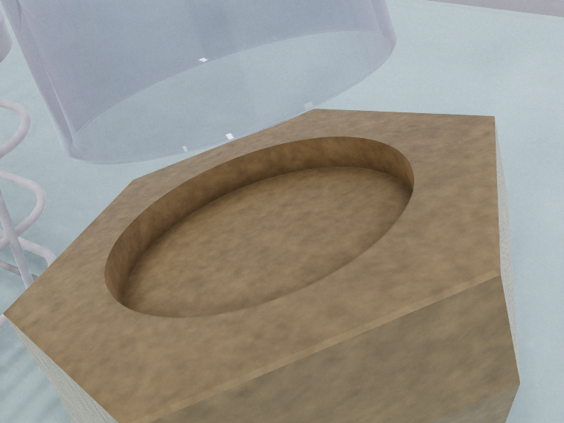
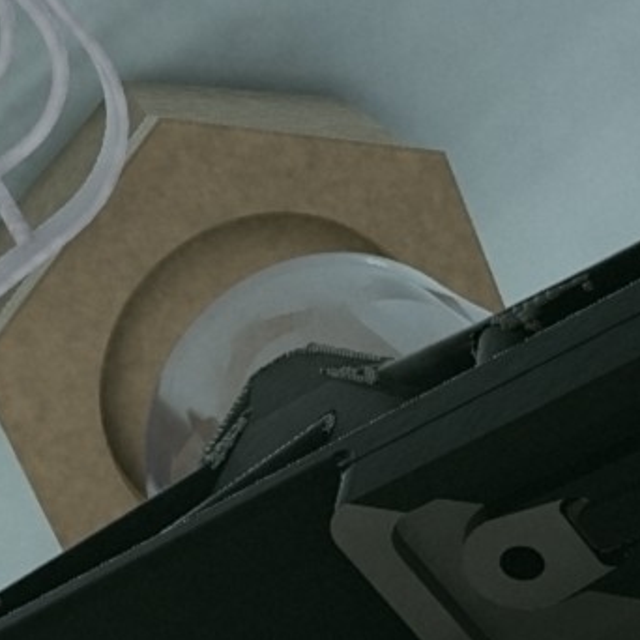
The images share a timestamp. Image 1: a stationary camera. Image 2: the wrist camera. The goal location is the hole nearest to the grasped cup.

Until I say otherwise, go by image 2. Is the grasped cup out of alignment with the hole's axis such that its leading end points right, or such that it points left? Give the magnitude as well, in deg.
left, 1.5°

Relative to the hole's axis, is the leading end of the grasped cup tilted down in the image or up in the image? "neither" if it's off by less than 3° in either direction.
neither

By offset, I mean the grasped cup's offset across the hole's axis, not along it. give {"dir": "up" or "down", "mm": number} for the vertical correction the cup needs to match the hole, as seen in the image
{"dir": "up", "mm": 3.5}

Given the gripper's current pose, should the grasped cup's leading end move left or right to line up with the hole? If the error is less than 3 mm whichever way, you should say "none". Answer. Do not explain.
left

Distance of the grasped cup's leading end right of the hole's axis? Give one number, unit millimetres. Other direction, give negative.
4.4
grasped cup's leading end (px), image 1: (229, 89)
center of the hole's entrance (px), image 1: (254, 210)
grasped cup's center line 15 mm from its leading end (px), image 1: (207, 27)
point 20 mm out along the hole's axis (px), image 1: (228, 144)
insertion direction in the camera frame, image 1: [0.31, 0.84, 0.45]
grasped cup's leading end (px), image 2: (331, 438)
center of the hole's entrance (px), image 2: (278, 386)
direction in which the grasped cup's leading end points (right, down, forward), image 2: [-0.30, -0.07, 0.95]
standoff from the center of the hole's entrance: 33.8 mm
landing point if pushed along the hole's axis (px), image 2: (295, 398)
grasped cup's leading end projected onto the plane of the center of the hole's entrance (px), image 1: (273, 207)
